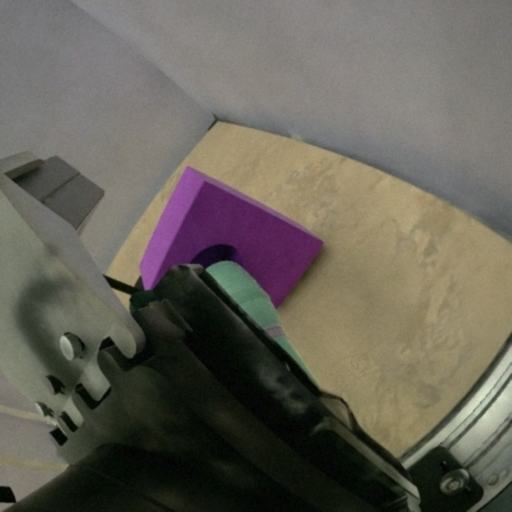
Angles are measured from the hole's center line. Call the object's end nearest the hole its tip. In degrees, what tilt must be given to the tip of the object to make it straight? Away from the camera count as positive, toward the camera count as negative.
+8°
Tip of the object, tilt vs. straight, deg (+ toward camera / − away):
8°
